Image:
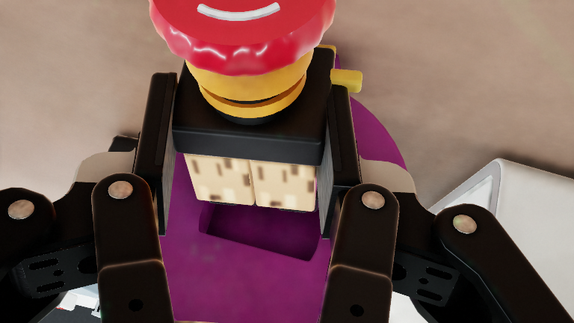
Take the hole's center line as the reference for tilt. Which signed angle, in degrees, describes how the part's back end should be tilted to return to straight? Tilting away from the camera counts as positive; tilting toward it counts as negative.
-10°
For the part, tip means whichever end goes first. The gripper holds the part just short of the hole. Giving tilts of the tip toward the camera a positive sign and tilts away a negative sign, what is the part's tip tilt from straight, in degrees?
+10°
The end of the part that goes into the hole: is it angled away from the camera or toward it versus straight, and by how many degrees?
Toward the camera, 10°
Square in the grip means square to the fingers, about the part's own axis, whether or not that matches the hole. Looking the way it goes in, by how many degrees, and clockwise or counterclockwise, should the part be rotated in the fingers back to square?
It should be rotated 8° counterclockwise back to square.
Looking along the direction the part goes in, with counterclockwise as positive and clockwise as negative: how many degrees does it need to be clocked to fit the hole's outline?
-8°
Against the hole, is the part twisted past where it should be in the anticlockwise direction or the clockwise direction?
anticlockwise
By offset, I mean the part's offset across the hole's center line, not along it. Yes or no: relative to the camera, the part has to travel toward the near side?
Yes
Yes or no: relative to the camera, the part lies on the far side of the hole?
Yes
